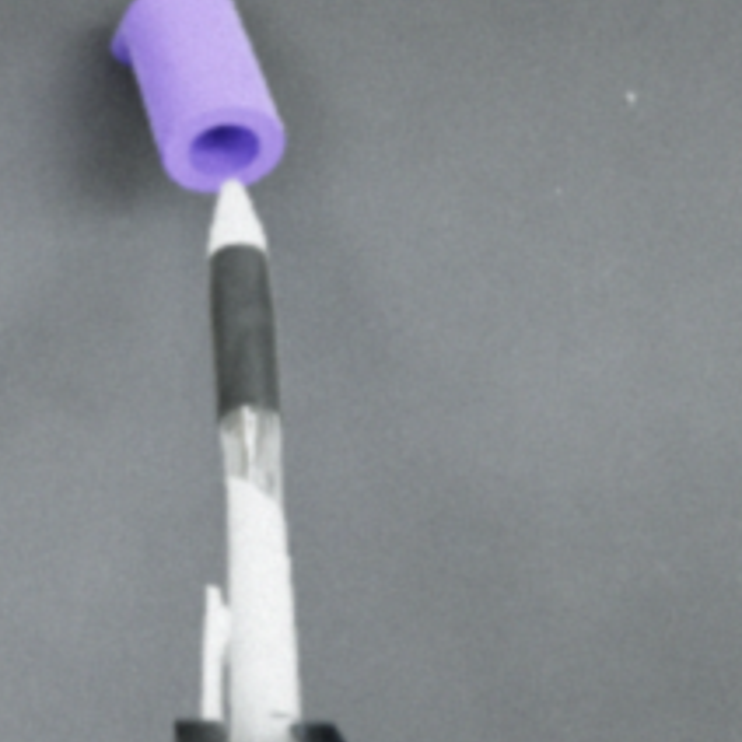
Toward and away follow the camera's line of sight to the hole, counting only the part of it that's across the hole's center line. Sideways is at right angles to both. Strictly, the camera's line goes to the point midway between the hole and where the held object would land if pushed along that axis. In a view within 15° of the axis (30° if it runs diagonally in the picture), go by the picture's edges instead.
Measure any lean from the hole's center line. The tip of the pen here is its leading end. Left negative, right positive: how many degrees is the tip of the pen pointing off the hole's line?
9.0°
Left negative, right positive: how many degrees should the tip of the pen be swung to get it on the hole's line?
-9.0°
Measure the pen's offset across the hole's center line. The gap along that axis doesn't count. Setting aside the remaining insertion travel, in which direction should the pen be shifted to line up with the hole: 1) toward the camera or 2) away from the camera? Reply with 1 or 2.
1
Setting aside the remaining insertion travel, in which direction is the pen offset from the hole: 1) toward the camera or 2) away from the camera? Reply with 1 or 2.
2
